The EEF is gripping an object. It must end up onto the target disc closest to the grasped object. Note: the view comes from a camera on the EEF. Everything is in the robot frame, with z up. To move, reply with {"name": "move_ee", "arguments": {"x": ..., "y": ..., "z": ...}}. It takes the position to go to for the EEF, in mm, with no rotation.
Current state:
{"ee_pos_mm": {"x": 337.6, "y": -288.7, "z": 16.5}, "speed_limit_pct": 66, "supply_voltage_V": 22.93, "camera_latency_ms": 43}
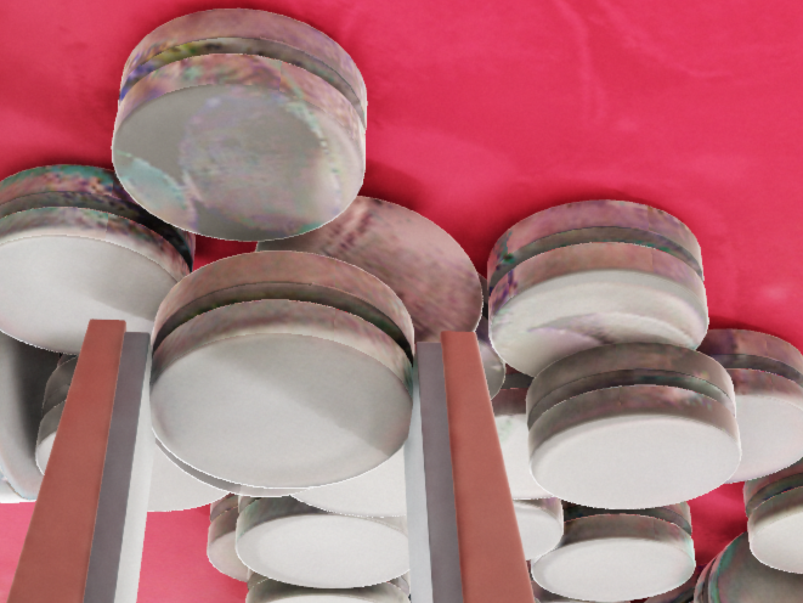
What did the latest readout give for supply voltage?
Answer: 22.93 V

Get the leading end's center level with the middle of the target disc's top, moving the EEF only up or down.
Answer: {"name": "move_ee", "arguments": {"x": 337.6, "y": -288.7, "z": -3.9}}
